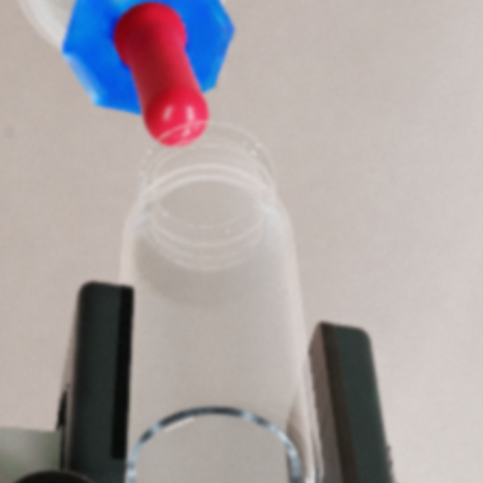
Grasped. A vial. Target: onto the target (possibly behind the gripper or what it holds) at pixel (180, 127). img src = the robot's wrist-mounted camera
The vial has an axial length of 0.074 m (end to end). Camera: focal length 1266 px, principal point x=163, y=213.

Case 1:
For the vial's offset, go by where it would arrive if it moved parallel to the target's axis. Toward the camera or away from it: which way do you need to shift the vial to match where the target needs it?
Away

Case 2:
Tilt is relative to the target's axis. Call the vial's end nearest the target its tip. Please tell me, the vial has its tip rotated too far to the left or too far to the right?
Too far to the right.

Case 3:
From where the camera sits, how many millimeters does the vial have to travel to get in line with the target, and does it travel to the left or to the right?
1.5 mm, to the left

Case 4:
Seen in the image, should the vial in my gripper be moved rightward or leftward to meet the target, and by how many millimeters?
Leftward, 1.5 mm

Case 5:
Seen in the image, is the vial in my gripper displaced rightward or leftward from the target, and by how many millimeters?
Rightward, 1.5 mm
